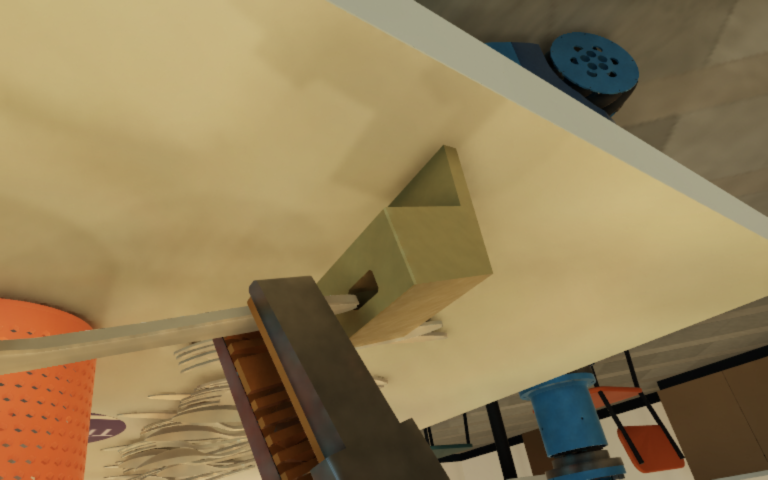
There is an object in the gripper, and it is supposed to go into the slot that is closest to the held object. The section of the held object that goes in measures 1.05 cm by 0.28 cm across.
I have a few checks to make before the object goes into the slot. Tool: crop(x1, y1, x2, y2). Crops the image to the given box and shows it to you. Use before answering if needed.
crop(310, 270, 420, 380)
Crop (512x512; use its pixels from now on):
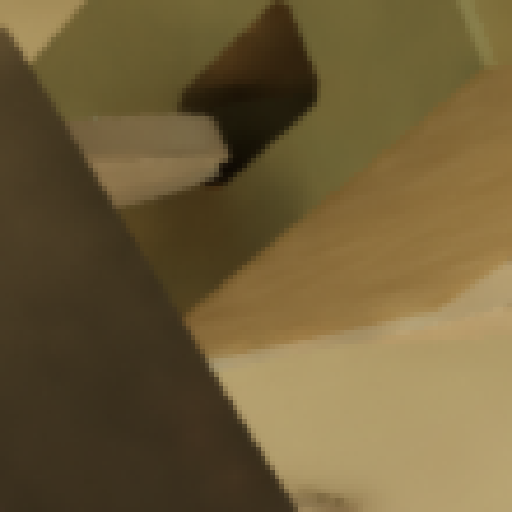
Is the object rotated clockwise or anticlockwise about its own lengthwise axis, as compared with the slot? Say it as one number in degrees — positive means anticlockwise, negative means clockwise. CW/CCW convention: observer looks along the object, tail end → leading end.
+2
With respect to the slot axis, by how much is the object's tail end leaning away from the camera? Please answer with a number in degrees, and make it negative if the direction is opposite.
-12
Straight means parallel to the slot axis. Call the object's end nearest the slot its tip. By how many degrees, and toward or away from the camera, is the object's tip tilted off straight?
12 degrees, away from the camera.
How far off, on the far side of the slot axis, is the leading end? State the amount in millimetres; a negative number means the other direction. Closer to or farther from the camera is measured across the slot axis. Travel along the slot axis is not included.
+0.7
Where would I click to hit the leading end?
[216, 149]
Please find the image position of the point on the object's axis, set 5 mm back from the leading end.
[156, 158]
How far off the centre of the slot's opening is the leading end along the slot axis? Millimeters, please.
2.2 mm
